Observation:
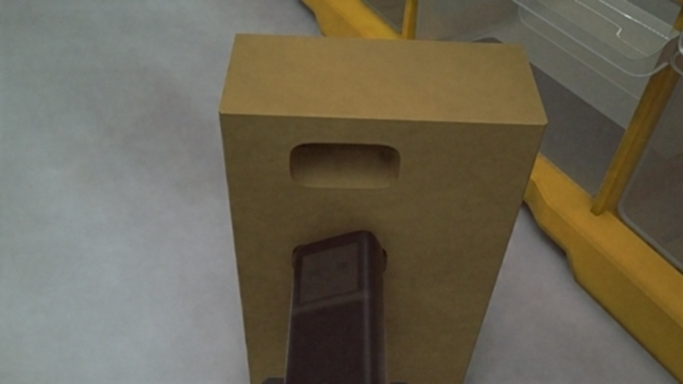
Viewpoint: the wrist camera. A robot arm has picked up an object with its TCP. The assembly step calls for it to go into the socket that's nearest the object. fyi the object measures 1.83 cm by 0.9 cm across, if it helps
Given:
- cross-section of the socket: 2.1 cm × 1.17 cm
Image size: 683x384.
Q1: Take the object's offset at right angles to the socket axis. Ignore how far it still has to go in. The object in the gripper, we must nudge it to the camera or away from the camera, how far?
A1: Away from the camera, 6.3 mm.
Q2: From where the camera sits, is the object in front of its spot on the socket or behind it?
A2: in front
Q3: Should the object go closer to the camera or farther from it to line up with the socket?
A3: Farther
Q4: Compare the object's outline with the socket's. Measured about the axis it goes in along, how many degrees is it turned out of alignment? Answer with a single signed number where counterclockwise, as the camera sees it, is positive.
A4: +24 degrees
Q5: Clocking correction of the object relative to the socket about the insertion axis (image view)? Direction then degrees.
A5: CW 24 deg
